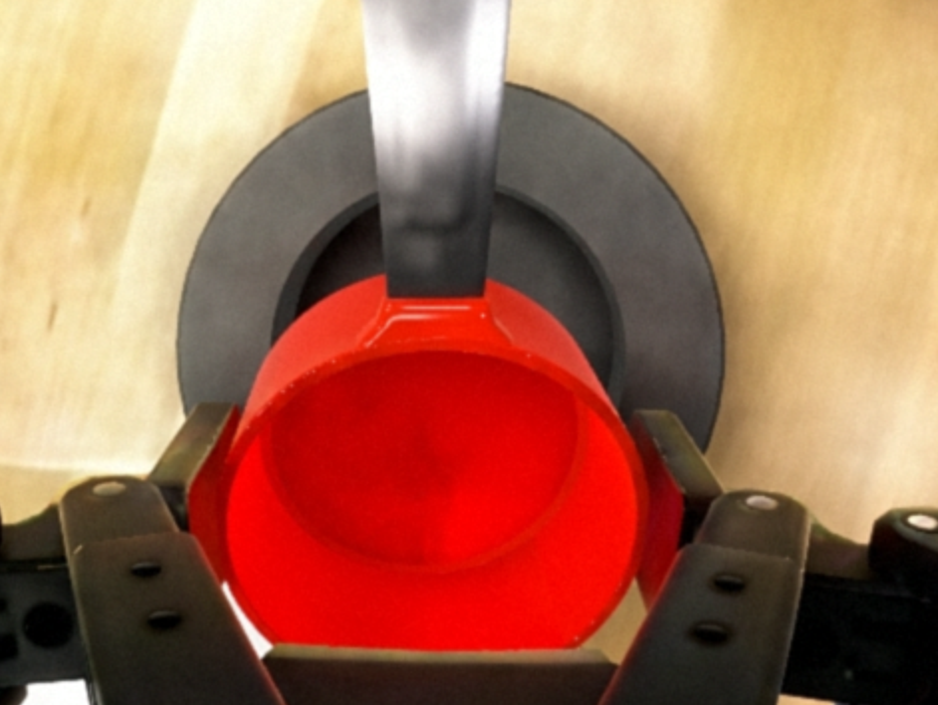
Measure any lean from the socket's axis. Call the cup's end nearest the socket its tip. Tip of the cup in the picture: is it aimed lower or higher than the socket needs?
higher

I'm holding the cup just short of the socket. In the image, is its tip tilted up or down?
Up

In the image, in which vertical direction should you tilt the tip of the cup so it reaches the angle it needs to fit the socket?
Down

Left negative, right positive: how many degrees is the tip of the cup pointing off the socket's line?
-6.6°

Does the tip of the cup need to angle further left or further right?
Further right

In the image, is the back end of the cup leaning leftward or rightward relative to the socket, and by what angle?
Rightward, 6.6°

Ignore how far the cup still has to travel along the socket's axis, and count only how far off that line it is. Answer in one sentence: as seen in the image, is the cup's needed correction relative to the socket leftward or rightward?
Its needed correction is rightward.

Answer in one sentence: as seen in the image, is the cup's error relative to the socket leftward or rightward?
Its error is leftward.

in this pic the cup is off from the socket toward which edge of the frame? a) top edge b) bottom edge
b

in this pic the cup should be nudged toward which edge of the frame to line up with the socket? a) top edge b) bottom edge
a
